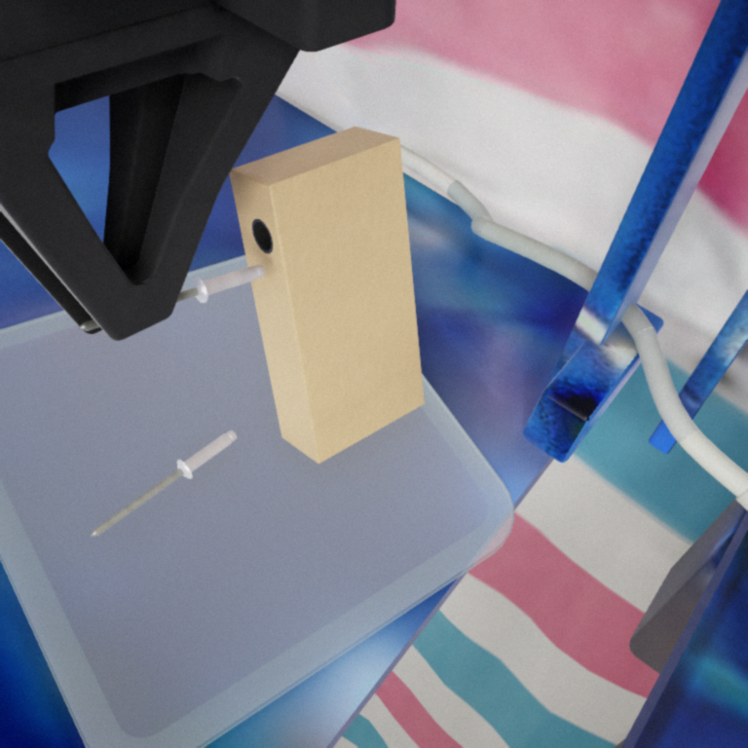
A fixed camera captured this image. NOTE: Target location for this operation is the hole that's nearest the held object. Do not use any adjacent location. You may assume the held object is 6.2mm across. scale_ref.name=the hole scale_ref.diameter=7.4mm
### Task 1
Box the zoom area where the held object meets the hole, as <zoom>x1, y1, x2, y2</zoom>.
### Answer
<zoom>150, 170, 330, 350</zoom>
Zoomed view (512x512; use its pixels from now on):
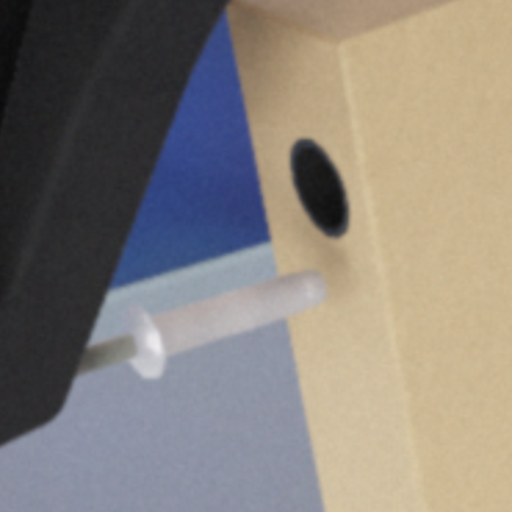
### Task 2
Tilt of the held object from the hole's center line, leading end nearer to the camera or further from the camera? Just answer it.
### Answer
further
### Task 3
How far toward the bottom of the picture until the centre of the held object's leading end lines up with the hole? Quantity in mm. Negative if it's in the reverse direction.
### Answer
-7
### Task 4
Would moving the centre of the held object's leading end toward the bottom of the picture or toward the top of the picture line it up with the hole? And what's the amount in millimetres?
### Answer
7 mm up
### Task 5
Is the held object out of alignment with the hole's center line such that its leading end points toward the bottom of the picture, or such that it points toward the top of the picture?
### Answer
down
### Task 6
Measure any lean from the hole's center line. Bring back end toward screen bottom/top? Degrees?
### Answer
Toward screen bottom, 5°
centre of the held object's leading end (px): (323, 283)
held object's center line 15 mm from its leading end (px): (169, 333)
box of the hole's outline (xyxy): [294, 147, 344, 229]
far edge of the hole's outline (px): (301, 196)
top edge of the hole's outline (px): (302, 146)
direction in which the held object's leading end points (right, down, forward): [0.76, -0.33, 0.56]
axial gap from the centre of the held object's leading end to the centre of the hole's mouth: 3 mm
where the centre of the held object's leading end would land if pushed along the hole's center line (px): (355, 270)
